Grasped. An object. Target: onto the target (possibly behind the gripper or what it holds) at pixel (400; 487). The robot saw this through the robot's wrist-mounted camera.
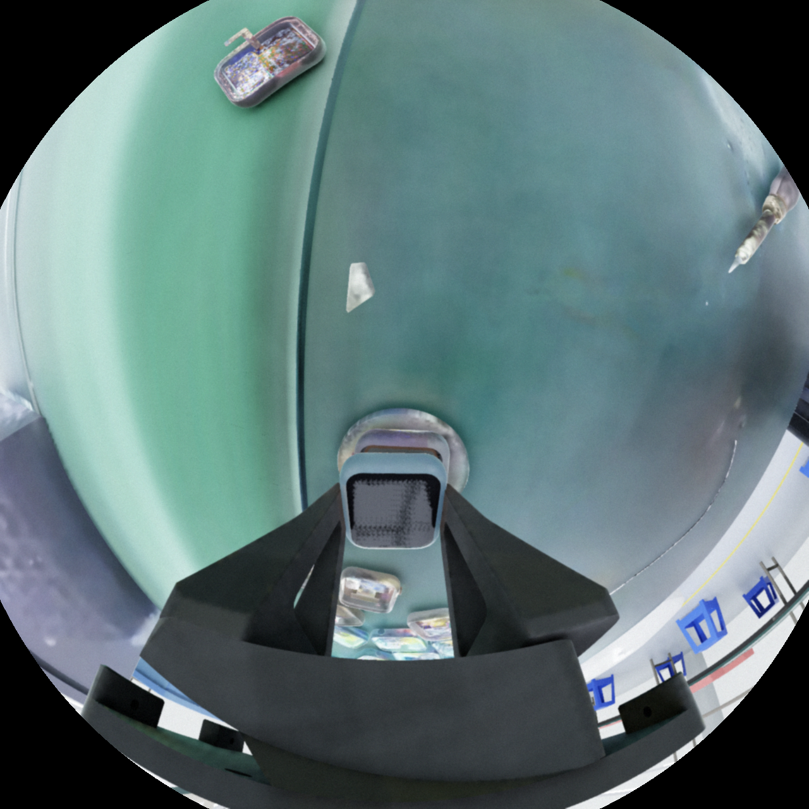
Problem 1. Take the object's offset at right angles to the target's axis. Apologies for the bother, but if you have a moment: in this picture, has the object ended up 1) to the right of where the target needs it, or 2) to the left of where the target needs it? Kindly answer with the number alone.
2

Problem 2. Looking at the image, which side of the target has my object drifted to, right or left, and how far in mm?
Left, 2.3 mm

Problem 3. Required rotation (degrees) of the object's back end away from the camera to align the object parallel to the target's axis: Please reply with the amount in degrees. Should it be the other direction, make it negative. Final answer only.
1

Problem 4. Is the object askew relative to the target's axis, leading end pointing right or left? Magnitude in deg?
8° left

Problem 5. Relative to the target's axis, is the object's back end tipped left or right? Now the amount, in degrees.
8° right

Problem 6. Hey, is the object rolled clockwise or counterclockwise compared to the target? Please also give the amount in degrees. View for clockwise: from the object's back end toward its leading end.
3° clockwise

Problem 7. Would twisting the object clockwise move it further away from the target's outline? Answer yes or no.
Yes
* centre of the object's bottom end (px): (392, 498)
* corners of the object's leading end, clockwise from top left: (340, 450), (446, 451), (435, 534), (348, 534)
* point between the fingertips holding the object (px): (392, 496)
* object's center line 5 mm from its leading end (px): (392, 507)
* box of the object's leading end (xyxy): [340, 450, 446, 534]
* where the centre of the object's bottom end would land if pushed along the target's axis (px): (394, 486)
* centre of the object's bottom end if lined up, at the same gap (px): (398, 499)
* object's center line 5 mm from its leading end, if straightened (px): (391, 507)
